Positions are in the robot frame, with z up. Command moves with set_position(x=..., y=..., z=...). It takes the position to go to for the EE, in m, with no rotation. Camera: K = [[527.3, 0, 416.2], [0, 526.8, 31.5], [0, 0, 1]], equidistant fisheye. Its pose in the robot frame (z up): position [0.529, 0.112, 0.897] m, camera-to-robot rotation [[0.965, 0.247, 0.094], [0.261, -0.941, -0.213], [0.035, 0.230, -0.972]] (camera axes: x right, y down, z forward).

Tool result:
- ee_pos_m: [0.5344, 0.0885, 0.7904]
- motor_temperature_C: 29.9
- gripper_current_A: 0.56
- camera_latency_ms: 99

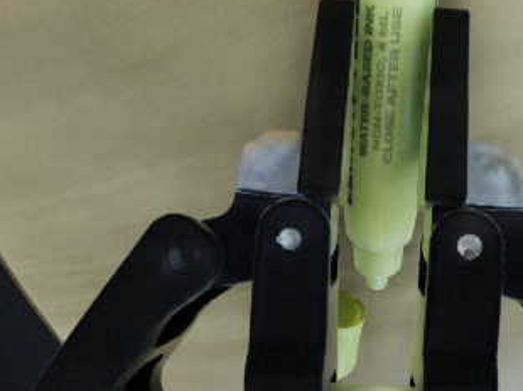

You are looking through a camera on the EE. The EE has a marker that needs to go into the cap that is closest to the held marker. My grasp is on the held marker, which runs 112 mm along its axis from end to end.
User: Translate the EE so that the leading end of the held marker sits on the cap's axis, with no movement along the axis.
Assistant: set_position(x=0.5261, y=0.0885, z=0.7889)
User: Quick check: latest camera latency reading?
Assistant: 99 ms
